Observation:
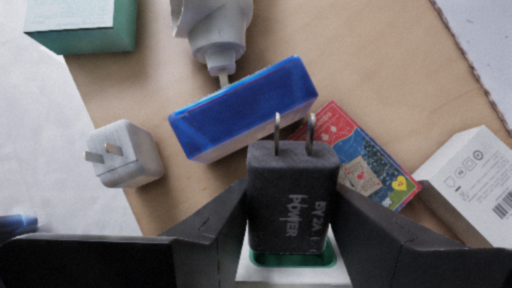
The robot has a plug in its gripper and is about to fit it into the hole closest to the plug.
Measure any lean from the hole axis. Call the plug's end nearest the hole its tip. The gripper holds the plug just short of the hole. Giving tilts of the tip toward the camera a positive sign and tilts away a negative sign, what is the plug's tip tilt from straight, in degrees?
-8°
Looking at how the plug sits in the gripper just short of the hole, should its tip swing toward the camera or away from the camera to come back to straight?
Its tip should swing 8° toward the camera.
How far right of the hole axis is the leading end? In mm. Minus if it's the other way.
-3.0
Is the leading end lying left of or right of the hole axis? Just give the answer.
Left
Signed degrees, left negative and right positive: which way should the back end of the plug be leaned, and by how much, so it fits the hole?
-2°
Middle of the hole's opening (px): (291, 246)
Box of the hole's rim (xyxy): [252, 229, 333, 266]
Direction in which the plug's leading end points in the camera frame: [0.00, 0.89, 0.45]
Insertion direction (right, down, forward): [0.01, 0.95, 0.31]
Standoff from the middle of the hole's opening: 5.3 mm
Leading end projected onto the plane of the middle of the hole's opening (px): (284, 244)
